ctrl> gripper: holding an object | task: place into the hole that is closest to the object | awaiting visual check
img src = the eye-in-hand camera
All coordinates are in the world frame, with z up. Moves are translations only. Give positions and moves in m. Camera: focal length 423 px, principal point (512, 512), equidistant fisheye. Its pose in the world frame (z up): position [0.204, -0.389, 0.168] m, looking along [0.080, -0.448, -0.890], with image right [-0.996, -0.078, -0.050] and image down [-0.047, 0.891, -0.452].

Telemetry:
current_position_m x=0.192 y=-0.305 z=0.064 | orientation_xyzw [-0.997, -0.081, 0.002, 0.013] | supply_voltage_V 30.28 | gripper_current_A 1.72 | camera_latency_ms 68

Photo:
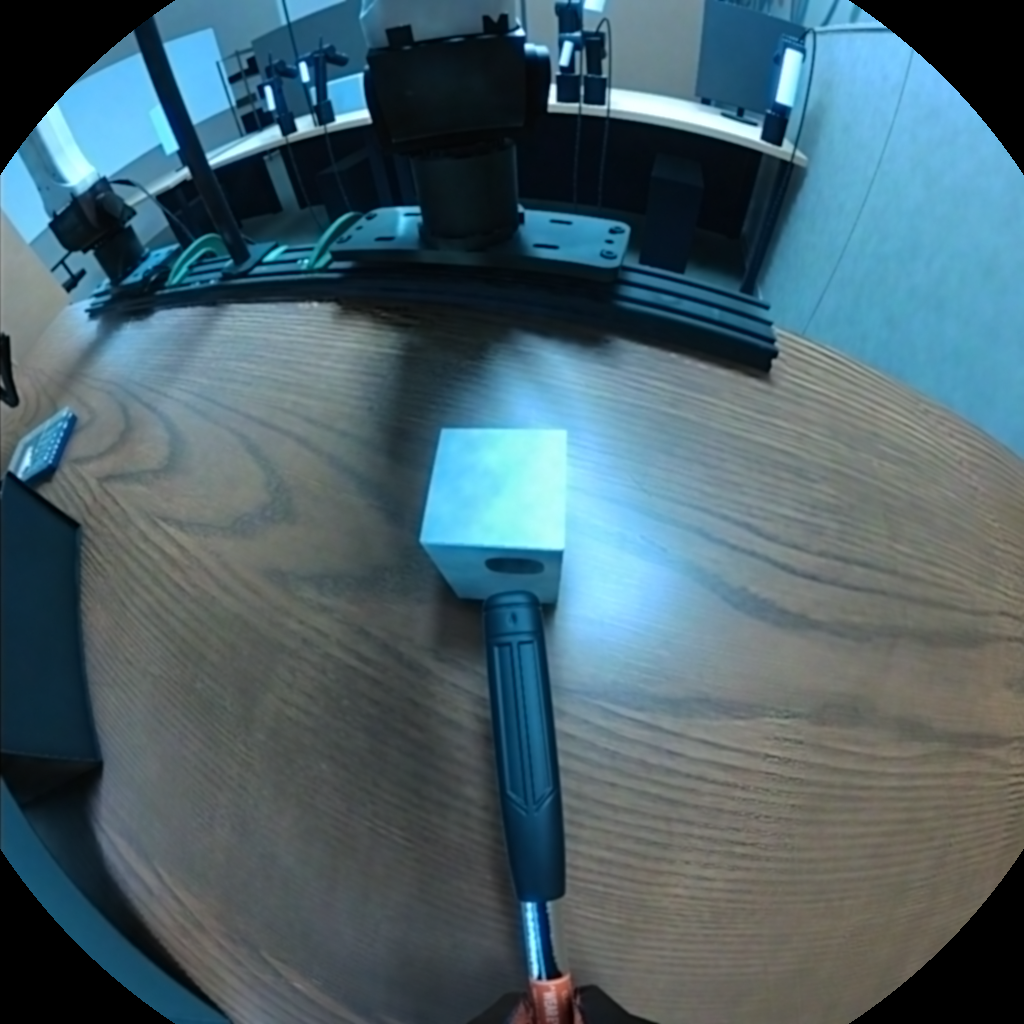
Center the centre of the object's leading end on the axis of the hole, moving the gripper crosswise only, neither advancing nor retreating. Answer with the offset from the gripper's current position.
x=0.000 y=0.000 z=-0.011
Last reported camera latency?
68 ms
